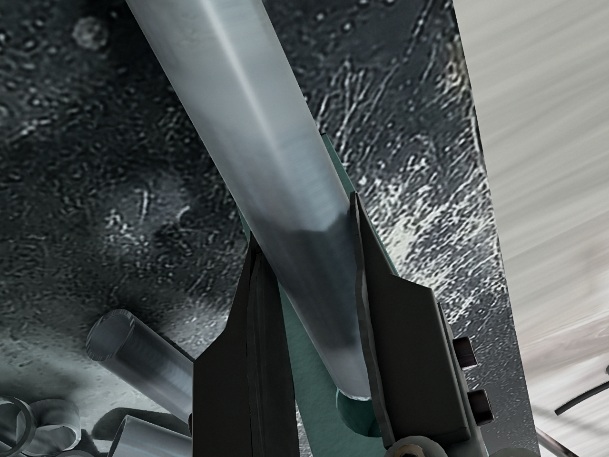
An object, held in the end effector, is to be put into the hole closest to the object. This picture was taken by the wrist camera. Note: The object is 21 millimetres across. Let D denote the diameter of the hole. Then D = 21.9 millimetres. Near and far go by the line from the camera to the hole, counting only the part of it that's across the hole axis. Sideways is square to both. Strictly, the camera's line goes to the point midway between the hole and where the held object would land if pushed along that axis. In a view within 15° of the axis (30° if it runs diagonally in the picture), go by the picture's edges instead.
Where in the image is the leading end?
(374, 365)
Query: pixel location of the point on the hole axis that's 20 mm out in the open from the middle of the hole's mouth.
(355, 353)
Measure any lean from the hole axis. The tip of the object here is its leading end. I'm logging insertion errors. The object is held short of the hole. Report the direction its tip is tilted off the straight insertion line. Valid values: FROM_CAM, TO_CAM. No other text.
TO_CAM
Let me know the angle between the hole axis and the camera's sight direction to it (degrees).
30°
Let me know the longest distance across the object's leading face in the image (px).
86 px
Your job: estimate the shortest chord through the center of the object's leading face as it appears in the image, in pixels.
61 px
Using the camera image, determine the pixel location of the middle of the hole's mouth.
(378, 393)
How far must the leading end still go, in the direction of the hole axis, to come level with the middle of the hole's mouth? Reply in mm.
2.9 mm
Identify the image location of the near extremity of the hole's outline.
(400, 430)
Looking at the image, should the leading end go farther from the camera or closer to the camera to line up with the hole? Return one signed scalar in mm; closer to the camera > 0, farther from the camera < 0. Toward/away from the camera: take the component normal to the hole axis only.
+5.4
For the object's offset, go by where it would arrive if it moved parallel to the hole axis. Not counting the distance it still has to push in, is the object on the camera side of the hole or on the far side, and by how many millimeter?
On the far side, 5.4 mm.
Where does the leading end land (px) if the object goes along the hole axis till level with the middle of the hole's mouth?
(377, 371)
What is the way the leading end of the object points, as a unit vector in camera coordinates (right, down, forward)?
[0.38, 0.77, 0.51]
